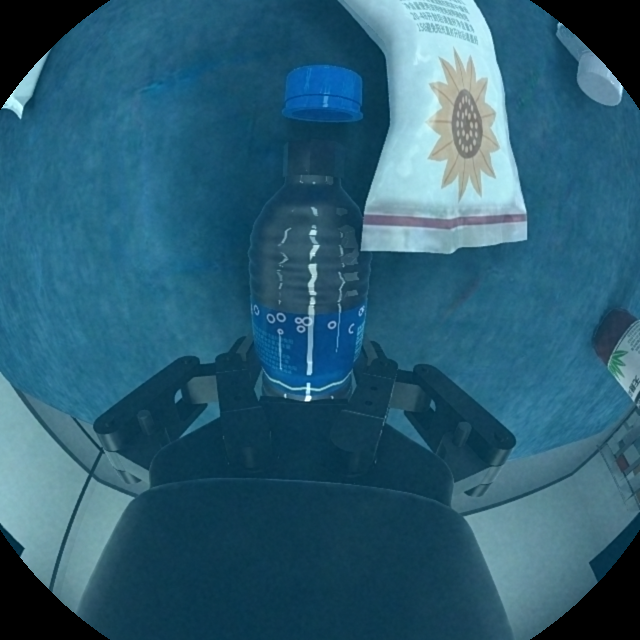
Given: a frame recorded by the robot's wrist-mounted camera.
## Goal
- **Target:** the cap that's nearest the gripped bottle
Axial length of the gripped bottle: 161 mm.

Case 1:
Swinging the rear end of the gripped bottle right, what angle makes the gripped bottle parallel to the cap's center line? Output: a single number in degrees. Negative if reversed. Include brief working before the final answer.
Leading end at (314, 145)
50 mm back along its center line: (310, 255)
If it were straight, that would be at (309, 252)
The difference has a component of 1.1 px right
At about 2.16 px/mm, that's 1.1 / 2.16 = 0.5 mm
Its rear end leans asin(0.5 / 50) = 1° that way, so its leading end points left
Answer: -1
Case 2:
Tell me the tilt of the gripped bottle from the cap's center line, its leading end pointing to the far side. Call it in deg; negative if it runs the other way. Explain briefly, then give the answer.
Leading end at (314, 145)
50 mm back along its center line: (310, 255)
If it were straight, that would be at (309, 252)
The difference has a component of 4.0 px to the near side
At about 0.68 px/mm, that's 4.0 / 0.68 = 5.9 mm
Its rear end leans asin(5.9 / 50) = 7° that way, so its leading end points to the far side
Answer: 7
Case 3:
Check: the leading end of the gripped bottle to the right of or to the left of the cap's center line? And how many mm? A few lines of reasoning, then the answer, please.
Leading end at (314, 145), cap at (322, 115)
Gap along the axis ≈ 13.2 mm
Pushed straight in, it lands at (315, 116)
Its miss has a component of 6.4 px left
Scale that way ≈ 2.43 px/mm
Offset = 6.4 / 2.43 = 2.6 mm
Answer: left, 2.6 mm
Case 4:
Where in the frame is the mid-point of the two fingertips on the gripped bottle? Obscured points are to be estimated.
(307, 348)
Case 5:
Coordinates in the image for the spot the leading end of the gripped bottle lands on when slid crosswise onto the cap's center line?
(320, 144)
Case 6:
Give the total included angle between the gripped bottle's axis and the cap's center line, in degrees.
7°
